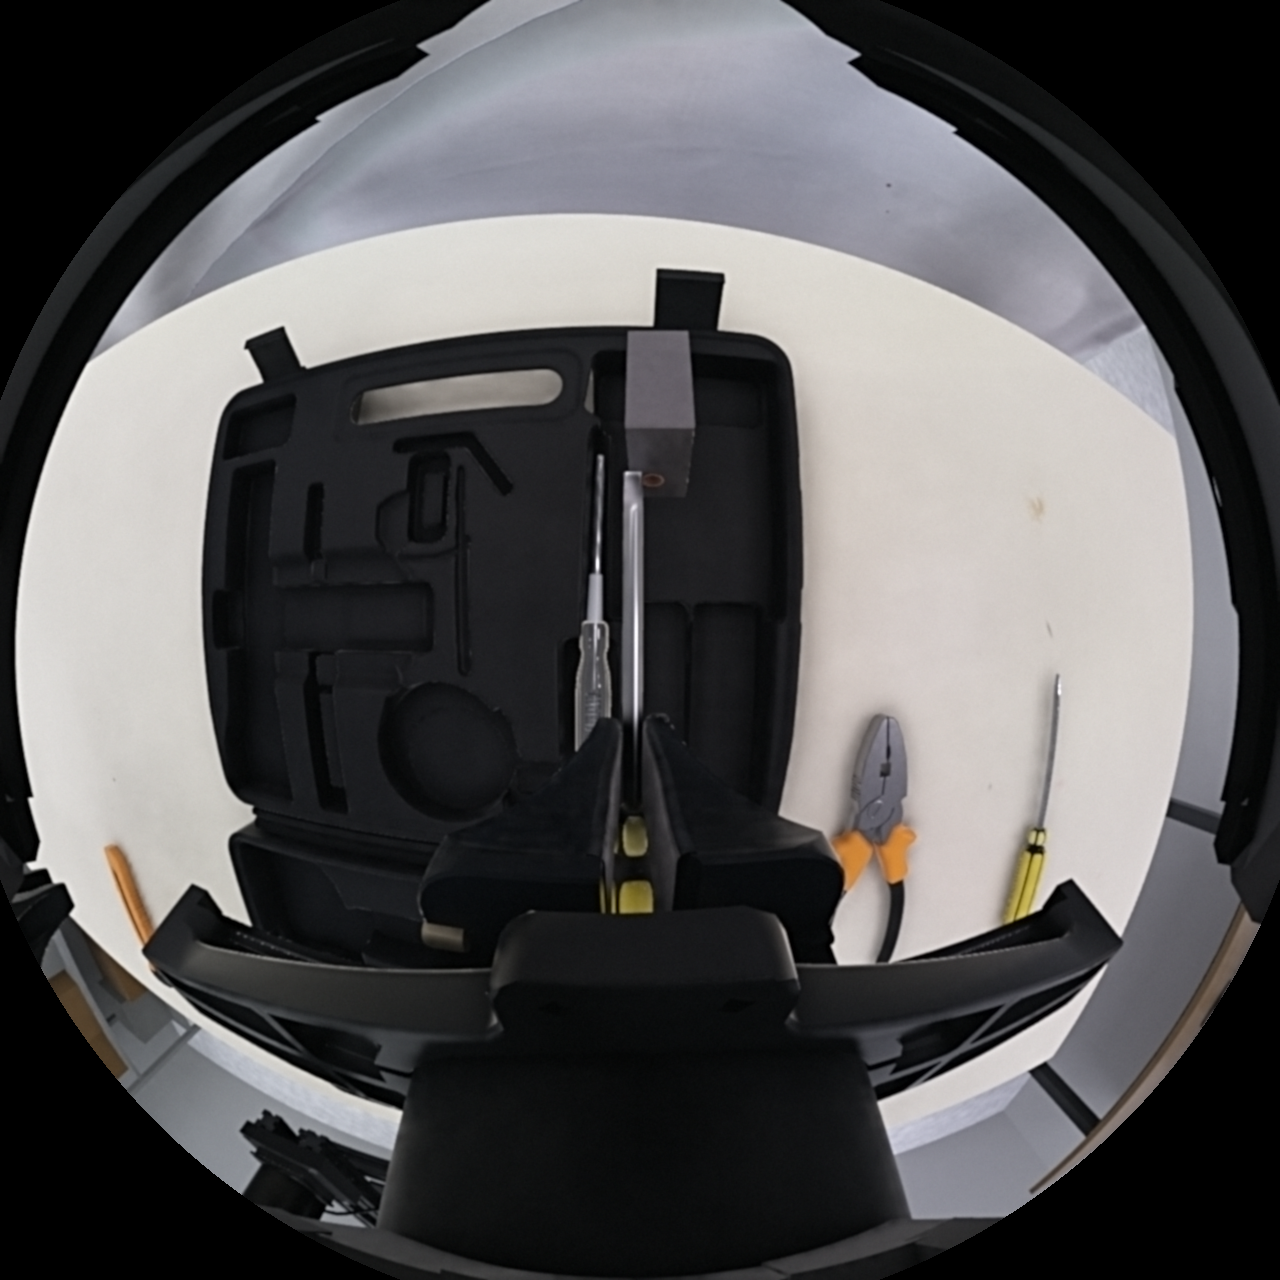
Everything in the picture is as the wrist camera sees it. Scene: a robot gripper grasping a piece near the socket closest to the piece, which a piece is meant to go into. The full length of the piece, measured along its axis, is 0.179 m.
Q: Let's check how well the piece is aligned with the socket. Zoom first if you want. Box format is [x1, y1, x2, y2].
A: [540, 440, 700, 600]
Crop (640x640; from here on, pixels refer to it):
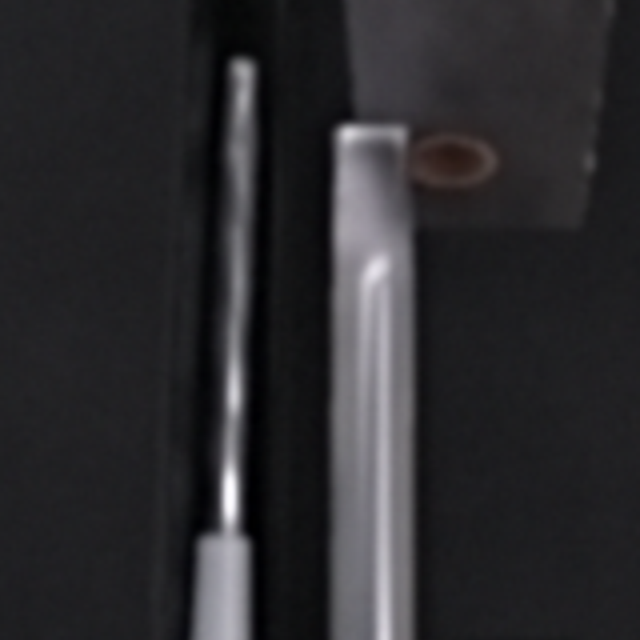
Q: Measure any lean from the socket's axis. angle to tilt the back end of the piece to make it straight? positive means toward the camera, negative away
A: +10°
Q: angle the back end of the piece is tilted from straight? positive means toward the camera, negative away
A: -10°
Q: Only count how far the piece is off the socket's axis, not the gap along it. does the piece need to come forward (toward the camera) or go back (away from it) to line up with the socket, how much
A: back, 4.8 mm
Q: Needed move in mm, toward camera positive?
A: -4.8 mm
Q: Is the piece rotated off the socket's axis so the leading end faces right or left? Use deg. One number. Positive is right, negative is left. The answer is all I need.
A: 0
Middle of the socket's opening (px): (448, 161)
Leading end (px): (373, 131)
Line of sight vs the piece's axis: 68 degrees
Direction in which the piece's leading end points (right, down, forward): [0.00, -1.00, 0.03]
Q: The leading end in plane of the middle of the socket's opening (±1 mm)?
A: Yes
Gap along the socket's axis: 0.5 mm
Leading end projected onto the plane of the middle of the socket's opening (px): (374, 125)
